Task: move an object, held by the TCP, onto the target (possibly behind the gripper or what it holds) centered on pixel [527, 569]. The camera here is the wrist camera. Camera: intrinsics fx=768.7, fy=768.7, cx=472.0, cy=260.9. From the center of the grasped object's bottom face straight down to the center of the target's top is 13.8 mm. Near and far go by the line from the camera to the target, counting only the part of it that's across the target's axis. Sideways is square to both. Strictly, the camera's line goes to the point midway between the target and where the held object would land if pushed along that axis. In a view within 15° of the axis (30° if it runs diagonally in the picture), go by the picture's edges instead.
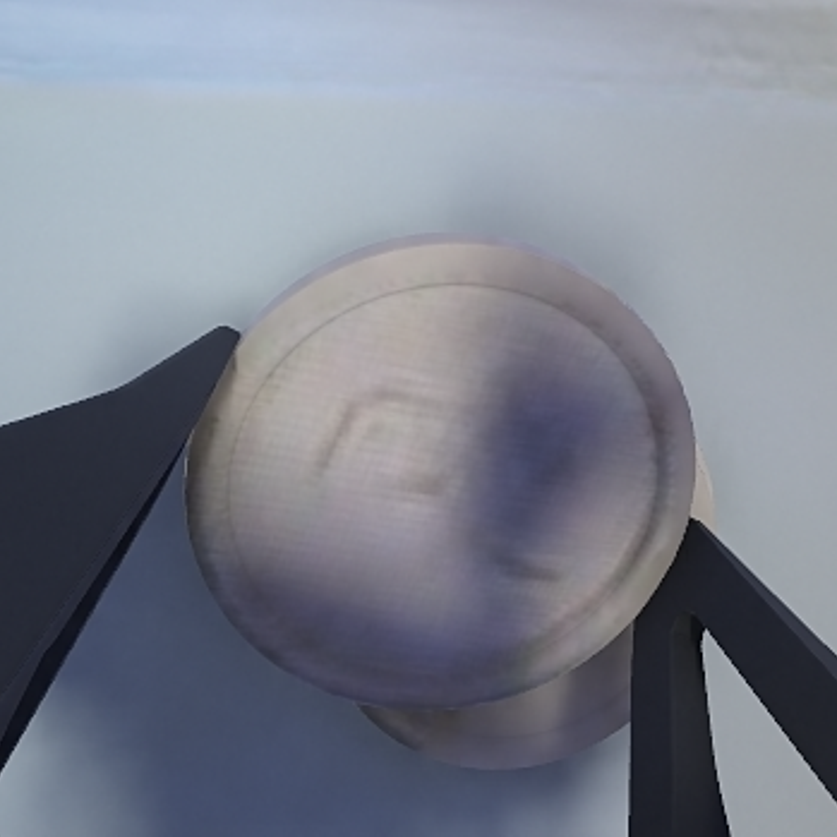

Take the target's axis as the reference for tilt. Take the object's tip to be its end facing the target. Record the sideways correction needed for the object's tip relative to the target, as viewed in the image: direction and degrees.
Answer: Left, 8°
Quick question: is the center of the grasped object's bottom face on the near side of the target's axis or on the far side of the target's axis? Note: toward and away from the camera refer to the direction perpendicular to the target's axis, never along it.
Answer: Near side
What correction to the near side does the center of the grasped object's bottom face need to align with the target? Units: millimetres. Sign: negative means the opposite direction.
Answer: -30.7
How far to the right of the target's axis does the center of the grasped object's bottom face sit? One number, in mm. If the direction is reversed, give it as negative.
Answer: -3.8
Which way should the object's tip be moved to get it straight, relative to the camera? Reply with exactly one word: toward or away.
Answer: away
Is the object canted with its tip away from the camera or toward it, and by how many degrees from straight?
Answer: Tip toward the camera, 6°
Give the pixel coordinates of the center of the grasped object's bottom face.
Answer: (446, 467)
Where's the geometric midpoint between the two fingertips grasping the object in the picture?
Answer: (458, 455)
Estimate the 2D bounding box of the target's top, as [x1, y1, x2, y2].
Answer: [313, 362, 718, 769]
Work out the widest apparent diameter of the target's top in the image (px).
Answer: 428 px
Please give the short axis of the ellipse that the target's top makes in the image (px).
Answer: 385 px
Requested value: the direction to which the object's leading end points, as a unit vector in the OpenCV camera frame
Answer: [-0.13, -0.23, 0.97]
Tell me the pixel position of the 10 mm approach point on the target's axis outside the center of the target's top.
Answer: (542, 596)
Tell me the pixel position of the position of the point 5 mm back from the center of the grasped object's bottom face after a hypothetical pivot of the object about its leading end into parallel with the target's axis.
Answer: (451, 478)
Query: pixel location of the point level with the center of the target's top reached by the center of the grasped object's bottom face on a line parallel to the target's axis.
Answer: (433, 442)
